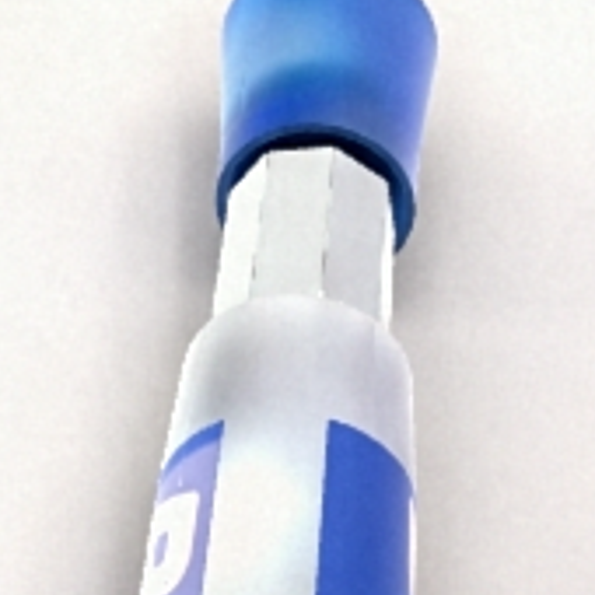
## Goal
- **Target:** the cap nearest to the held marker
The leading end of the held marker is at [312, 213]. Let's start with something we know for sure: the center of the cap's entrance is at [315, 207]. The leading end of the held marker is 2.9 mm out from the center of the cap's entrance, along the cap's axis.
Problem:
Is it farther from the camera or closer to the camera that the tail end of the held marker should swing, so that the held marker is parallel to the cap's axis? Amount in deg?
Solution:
closer, 1.0°
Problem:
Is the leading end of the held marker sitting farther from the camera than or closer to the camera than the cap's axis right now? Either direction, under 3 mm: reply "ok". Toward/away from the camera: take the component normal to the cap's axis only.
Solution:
ok
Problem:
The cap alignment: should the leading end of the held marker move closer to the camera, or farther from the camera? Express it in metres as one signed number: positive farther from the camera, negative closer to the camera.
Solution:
0.0016
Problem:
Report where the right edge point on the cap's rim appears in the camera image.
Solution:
[406, 216]
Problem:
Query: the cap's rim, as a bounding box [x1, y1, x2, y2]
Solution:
[224, 131, 405, 277]
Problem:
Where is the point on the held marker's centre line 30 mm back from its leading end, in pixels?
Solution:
[286, 496]
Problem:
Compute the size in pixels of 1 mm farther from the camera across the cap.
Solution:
10.2
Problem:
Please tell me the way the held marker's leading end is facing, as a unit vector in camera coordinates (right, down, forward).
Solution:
[0.03, -0.70, 0.71]
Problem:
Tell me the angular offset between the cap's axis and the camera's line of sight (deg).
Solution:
37.0°
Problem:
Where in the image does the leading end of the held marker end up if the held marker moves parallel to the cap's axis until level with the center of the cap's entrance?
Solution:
[314, 191]
